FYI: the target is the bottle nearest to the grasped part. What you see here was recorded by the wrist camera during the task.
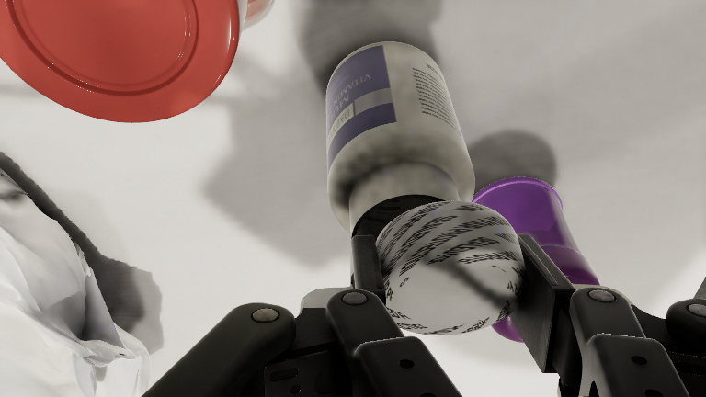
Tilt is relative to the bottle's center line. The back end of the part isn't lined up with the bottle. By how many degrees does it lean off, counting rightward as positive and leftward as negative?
-2°
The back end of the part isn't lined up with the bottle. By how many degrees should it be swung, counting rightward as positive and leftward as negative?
+2°
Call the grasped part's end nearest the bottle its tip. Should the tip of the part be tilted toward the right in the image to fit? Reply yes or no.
no
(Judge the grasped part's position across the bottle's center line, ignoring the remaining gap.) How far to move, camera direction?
0.6 mm away from the camera.
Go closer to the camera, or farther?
Farther.
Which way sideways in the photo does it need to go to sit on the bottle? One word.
left
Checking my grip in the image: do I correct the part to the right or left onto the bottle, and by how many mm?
Left, 8.9 mm
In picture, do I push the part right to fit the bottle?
No
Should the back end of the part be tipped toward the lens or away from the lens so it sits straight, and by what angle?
Toward the lens, 6°
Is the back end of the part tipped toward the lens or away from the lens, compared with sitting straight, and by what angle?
Away from the lens, 6°
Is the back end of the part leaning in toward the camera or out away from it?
away
